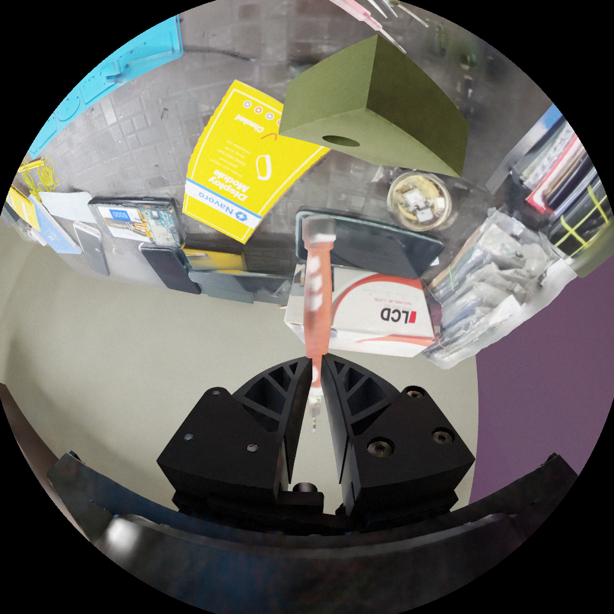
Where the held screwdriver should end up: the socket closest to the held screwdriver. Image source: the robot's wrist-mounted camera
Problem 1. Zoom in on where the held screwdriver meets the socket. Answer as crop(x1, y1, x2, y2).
crop(160, 100, 450, 390)
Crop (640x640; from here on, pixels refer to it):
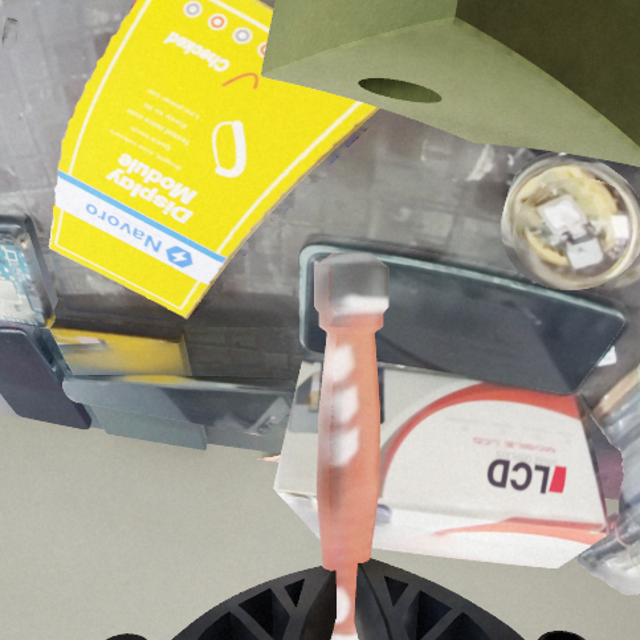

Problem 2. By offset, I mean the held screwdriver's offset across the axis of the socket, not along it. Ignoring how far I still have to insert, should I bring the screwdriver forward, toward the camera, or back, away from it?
I should bring it forward.

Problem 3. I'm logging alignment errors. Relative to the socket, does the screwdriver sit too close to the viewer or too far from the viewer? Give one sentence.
It sits too far from the viewer.
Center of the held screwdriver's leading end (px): [352, 253]

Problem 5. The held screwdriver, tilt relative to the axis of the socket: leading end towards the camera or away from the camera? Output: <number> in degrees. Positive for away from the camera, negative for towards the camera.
11

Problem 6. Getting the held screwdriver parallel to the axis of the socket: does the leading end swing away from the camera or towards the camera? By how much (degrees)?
Towards, 11°
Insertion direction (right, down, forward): [0.16, -0.85, -0.49]
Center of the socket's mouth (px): [400, 90]
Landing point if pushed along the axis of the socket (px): [382, 91]
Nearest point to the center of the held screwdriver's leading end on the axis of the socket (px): [368, 258]

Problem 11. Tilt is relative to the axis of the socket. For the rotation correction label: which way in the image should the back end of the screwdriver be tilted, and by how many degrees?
Left, 10°

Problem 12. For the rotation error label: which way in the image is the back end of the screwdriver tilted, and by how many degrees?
Right, 10°
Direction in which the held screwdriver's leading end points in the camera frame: [0.01, -0.95, -0.32]
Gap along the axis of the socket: 34.7 mm
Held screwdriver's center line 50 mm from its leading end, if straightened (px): [314, 464]
